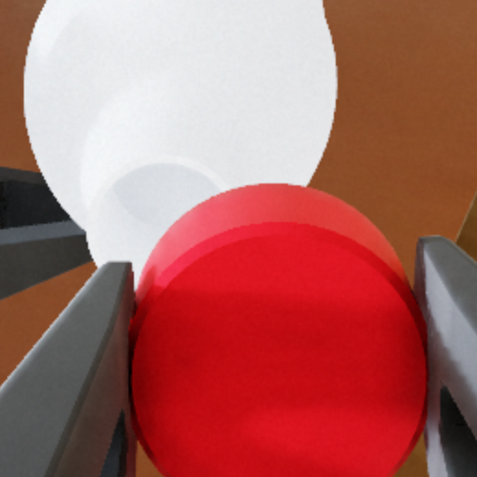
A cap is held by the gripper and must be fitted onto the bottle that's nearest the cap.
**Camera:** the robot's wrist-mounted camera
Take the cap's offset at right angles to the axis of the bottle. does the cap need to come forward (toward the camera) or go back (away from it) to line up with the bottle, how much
back, 9 mm
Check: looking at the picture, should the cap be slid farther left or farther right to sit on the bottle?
Farther left
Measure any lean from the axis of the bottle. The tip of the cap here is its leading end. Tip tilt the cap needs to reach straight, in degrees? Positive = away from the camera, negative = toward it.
-5°
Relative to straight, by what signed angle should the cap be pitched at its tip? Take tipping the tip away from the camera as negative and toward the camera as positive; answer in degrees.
+5°
